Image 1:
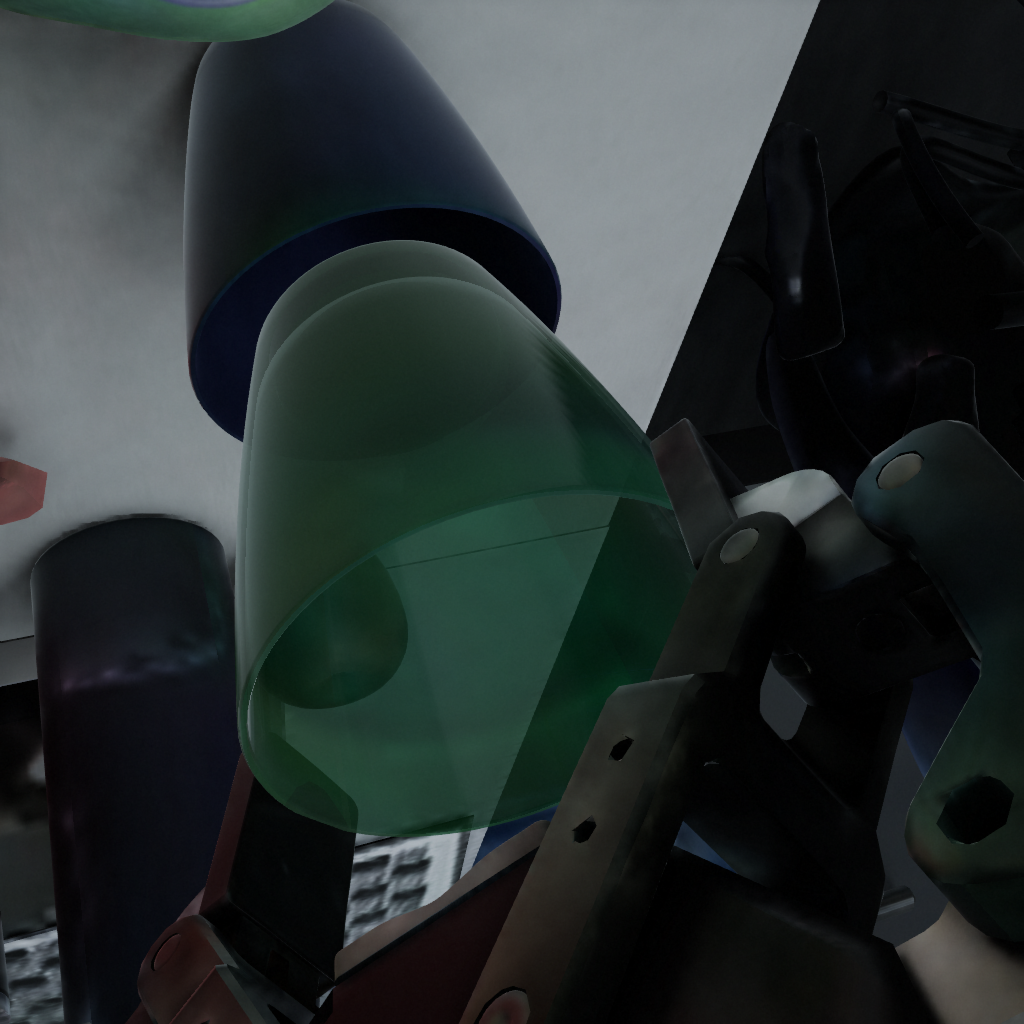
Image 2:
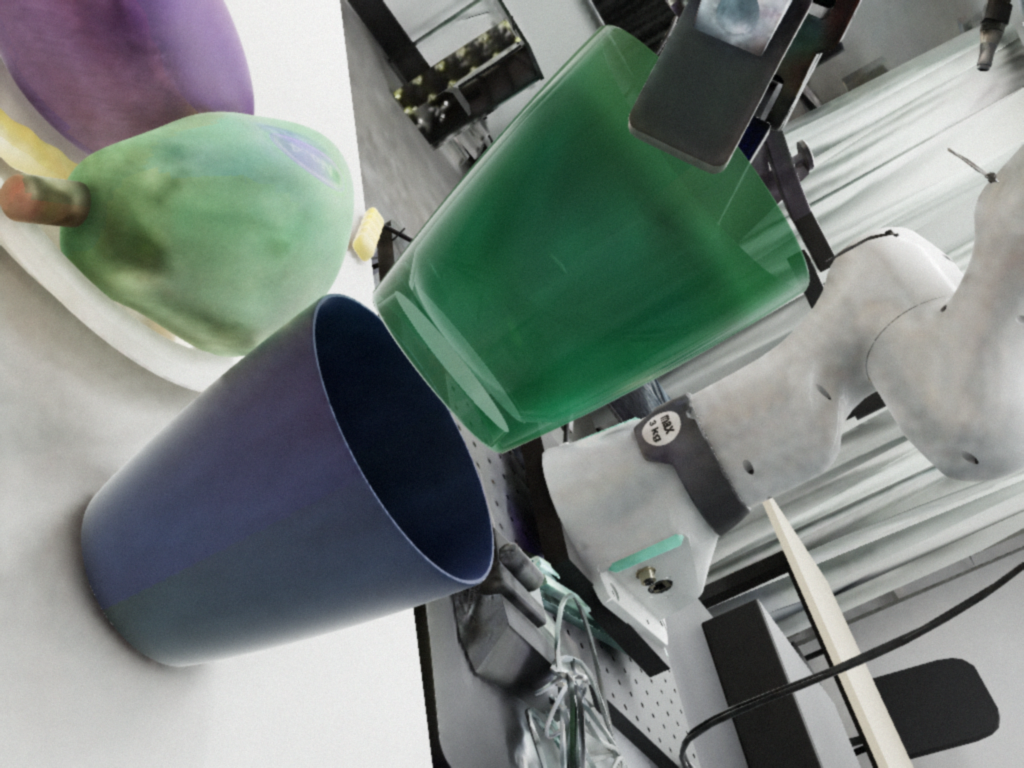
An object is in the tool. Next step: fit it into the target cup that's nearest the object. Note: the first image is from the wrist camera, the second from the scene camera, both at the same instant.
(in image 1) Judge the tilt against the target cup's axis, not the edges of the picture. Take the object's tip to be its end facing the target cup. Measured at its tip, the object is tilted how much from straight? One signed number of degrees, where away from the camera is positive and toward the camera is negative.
+14°

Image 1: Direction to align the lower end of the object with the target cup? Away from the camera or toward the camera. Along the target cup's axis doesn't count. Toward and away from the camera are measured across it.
Away

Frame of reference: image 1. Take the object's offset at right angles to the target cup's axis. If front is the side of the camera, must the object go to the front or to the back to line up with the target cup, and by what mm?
To the back, 12 mm.
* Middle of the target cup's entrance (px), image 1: [382, 344]
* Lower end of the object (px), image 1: [386, 352]
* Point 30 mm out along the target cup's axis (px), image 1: [418, 462]
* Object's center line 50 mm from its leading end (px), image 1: [456, 530]
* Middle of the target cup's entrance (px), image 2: [407, 436]
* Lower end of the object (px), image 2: [436, 374]
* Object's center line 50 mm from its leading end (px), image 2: [596, 246]
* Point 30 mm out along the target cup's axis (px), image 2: [514, 379]
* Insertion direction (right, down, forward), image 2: [-0.86, 0.46, 0.24]
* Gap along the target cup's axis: 12 mm
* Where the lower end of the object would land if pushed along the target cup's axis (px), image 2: [397, 395]
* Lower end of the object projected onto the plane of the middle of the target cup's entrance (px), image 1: [372, 307]

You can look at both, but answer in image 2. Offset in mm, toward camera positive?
-7 mm

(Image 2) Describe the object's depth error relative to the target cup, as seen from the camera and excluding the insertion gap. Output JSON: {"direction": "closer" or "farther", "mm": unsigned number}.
{"direction": "farther", "mm": 7}
